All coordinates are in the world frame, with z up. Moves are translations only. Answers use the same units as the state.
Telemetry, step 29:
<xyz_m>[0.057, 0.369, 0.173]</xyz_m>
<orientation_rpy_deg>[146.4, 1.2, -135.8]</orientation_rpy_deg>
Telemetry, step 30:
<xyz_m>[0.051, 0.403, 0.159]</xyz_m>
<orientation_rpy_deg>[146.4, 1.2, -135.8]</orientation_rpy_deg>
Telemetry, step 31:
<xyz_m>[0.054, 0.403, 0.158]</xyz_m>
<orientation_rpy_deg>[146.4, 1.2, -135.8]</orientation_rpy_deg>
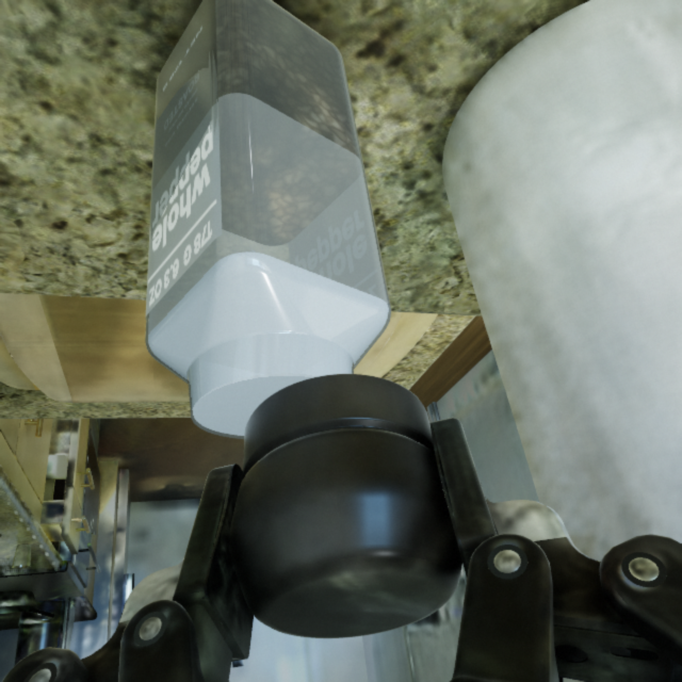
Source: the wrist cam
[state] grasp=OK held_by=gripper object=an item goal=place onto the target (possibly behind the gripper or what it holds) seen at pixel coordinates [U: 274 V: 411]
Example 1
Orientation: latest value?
[146.4, 1.2, -135.8]

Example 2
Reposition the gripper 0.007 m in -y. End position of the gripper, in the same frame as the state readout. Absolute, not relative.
[0.054, 0.396, 0.158]

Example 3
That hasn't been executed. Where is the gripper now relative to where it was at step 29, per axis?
[-0.003, 0.034, -0.015]
